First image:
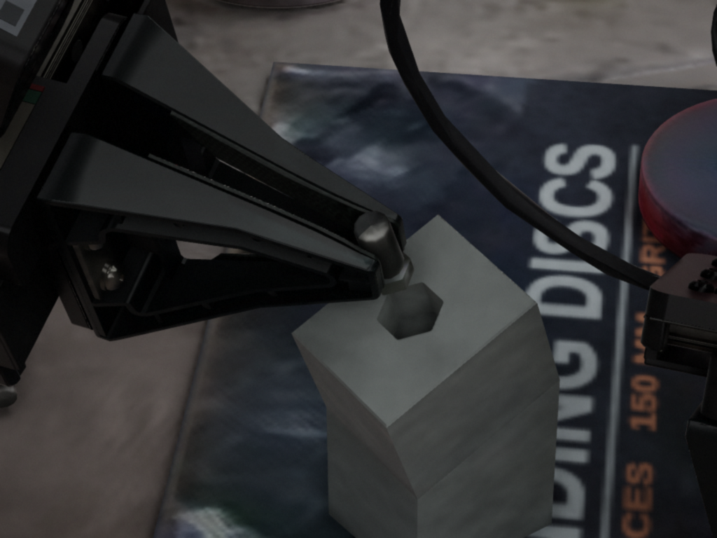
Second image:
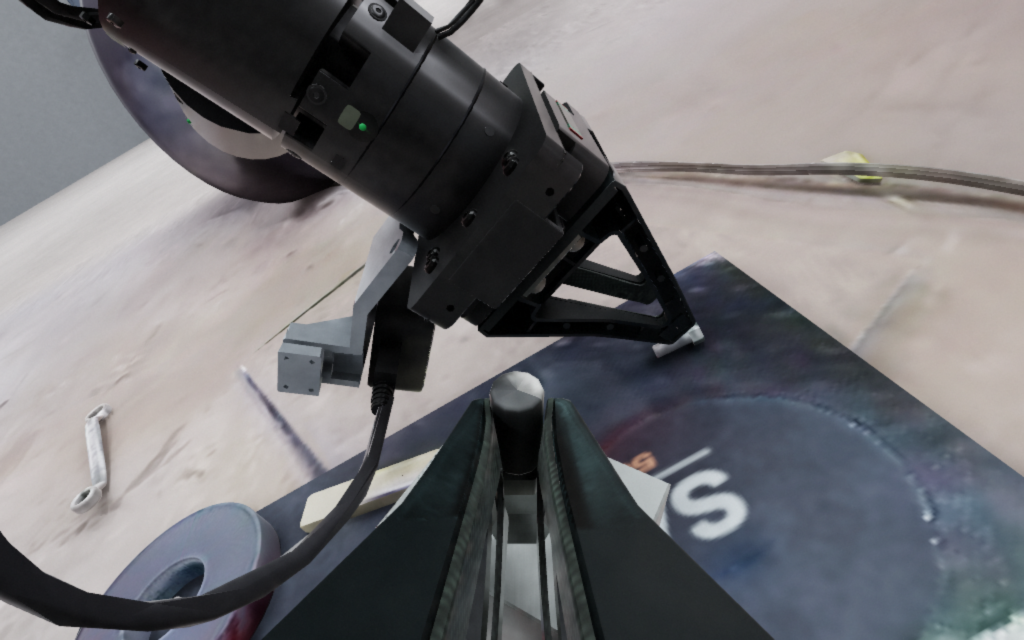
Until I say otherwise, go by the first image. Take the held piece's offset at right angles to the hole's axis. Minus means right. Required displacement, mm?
-1.1 mm
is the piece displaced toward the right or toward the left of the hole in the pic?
toward the left
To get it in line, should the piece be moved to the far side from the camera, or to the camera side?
To the camera side, 1.0 mm.
